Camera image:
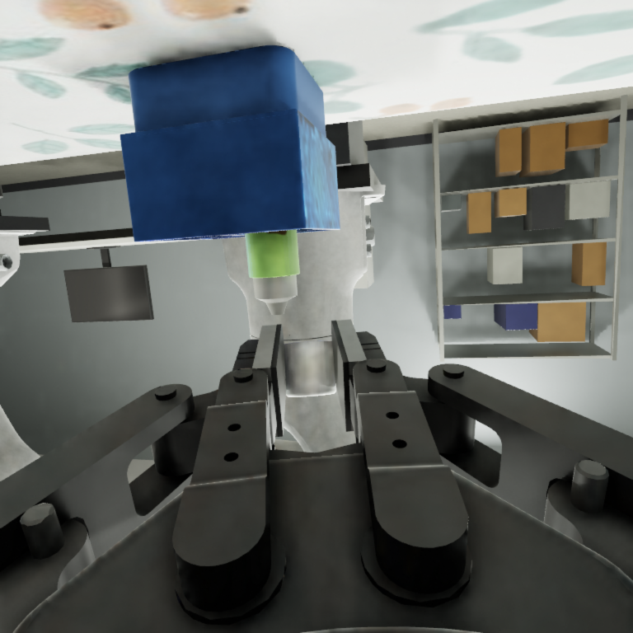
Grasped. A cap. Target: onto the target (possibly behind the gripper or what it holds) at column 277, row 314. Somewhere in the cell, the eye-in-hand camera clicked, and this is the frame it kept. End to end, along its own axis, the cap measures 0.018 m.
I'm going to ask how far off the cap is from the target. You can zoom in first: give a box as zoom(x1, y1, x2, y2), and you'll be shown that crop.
zoom(250, 300, 370, 420)
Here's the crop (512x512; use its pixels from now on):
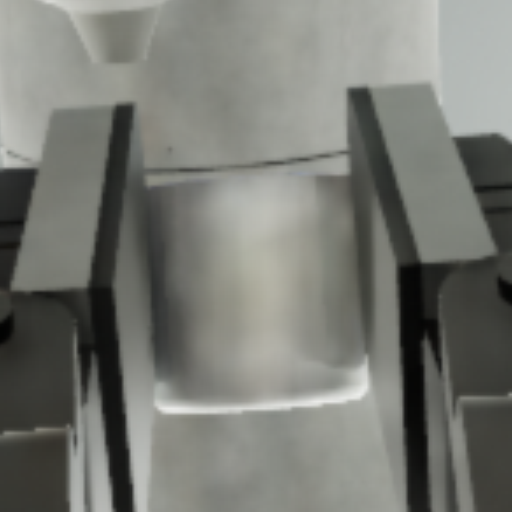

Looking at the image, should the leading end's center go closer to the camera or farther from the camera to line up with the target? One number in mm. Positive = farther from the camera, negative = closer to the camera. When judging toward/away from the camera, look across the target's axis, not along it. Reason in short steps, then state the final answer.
Leading end at [246, 182], target at [119, 59]
Gap along the axis ≈ 10.9 mm
Pushed straight on, it lands at [236, 54]
Its miss has a component of 4.6 px closer to the camera
Scale that way ≈ 1.88 px/mm
Offset = 4.6 / 1.88 = 2.4 mm
Answer: 2.4

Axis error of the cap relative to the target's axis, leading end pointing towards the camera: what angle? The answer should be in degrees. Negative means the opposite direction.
-16

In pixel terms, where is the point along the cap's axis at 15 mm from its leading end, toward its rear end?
[258, 363]

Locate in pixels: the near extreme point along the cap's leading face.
[249, 175]

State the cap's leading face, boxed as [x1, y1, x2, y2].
[140, 172, 352, 192]

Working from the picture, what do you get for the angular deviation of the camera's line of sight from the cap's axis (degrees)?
86°

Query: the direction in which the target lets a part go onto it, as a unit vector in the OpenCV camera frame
[-0.07, -0.98, -0.17]

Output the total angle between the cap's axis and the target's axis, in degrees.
16°
